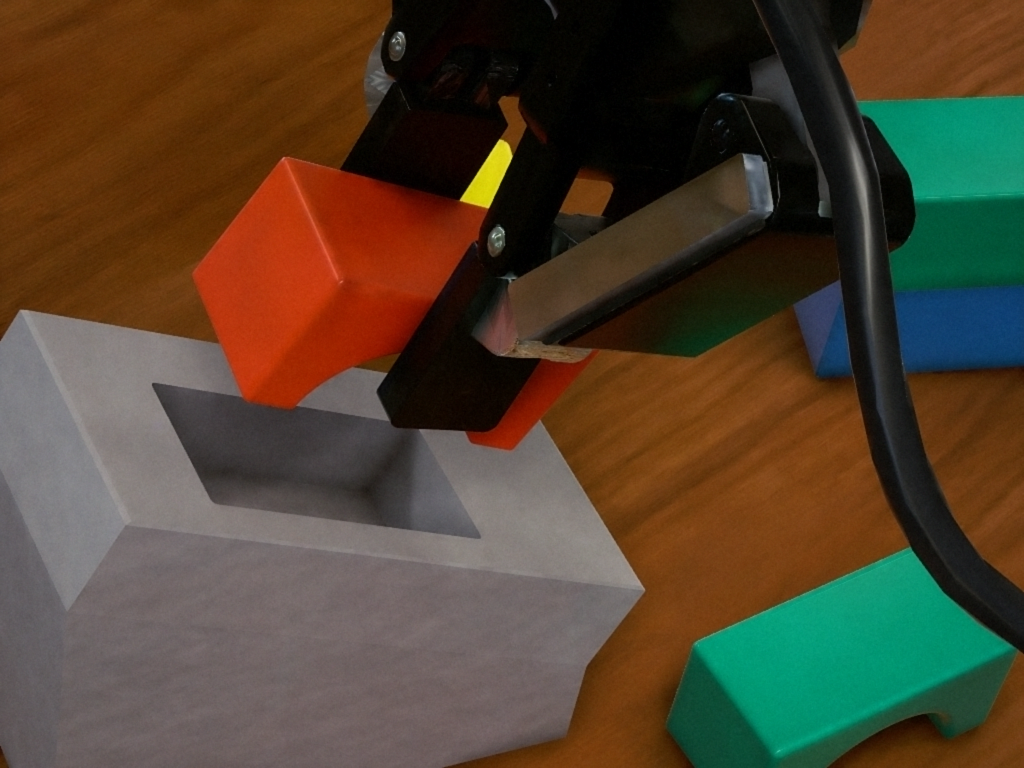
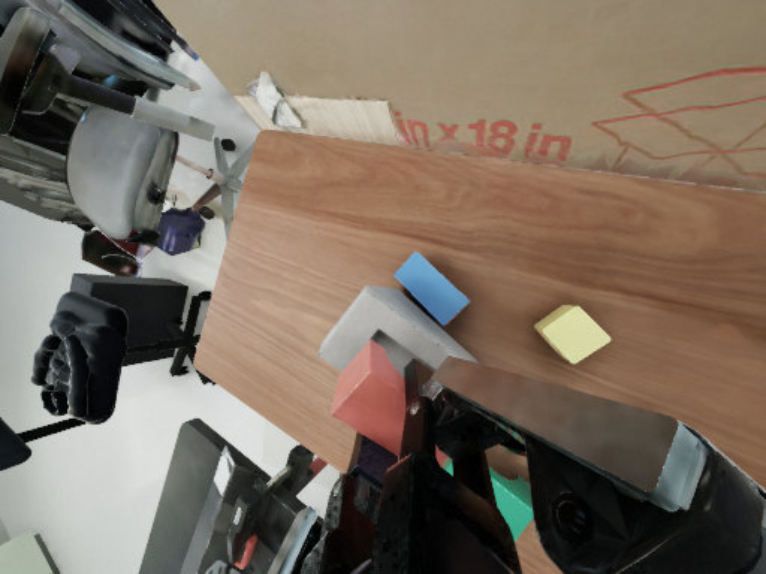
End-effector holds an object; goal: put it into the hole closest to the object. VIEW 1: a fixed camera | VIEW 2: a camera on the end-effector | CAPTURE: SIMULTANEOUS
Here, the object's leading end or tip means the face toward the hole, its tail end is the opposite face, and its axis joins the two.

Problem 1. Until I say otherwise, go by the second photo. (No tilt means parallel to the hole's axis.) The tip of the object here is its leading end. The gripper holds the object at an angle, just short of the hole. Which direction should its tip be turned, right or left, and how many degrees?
Left, 4 degrees

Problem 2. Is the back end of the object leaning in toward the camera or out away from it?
away

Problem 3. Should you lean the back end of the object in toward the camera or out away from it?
toward

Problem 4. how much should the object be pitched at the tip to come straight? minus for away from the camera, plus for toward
-4°

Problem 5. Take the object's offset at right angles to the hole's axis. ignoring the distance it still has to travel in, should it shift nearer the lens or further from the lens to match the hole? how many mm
further from the lens, 5 mm

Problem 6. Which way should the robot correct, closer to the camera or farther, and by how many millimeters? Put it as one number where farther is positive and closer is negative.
+5 mm

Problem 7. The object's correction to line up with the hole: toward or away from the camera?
Away

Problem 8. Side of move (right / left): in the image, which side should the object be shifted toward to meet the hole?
Right

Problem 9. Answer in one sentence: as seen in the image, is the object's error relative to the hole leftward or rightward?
Its error is leftward.

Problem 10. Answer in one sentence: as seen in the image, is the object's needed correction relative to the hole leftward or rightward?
Its needed correction is rightward.
